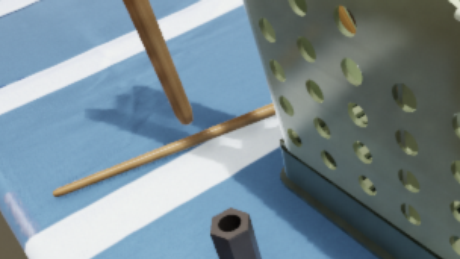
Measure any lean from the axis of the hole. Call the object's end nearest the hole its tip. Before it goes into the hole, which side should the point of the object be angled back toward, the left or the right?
It should be angled back toward the left.
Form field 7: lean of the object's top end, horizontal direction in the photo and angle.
Left, 4°
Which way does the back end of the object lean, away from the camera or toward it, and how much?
Toward the camera, 2 degrees.
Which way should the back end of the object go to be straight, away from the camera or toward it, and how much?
Away from the camera, 2 degrees.
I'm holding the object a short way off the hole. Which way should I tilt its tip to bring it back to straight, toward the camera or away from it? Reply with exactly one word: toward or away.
toward
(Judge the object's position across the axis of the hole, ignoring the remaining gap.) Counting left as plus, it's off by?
1.9 mm
